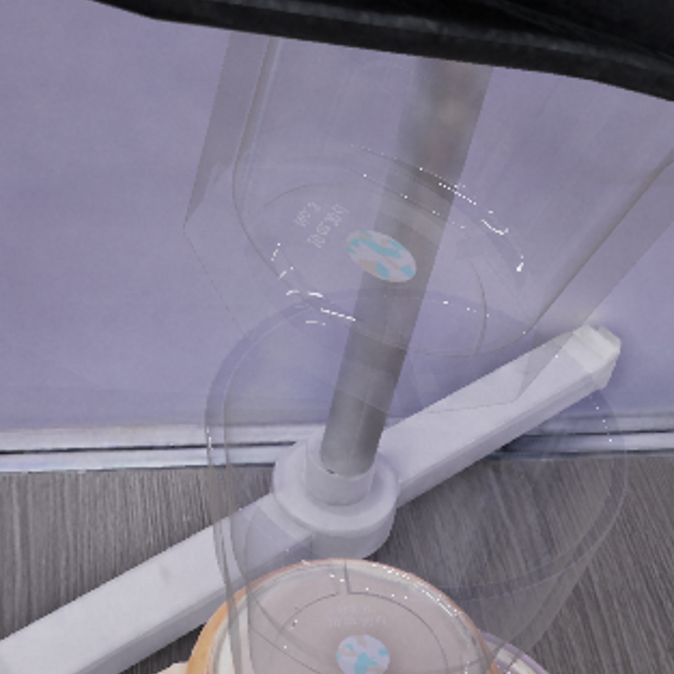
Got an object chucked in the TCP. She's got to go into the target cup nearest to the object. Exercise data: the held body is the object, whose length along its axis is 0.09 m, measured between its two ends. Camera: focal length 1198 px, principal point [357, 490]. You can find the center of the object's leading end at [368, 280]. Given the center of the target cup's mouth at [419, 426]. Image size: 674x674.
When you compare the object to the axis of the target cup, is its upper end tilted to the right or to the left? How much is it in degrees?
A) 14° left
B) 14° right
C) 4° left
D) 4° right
B
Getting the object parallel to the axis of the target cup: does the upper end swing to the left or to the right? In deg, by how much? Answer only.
Left, 14°
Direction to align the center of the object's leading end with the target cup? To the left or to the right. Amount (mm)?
Right, 14.9 mm
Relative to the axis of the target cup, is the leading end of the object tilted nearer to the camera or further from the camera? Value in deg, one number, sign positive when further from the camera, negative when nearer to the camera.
-5
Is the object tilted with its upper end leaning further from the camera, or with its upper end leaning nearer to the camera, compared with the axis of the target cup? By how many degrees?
Further, 5°
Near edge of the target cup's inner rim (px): [390, 581]
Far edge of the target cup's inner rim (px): [442, 301]
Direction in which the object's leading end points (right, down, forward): [-0.38, 0.63, 0.67]
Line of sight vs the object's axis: 57°
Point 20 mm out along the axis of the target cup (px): [438, 352]
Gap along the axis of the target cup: 32.6 mm
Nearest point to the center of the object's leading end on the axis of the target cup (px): [451, 299]
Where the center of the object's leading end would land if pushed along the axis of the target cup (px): [345, 409]
